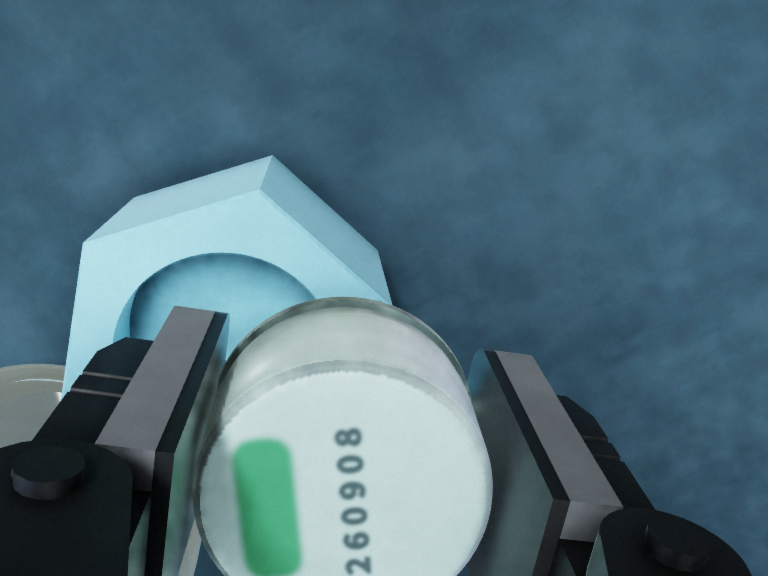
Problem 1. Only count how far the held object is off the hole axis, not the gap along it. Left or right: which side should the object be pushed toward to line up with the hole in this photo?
left
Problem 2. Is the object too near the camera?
Yes
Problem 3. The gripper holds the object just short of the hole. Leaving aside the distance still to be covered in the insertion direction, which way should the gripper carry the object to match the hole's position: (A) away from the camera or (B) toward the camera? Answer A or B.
A
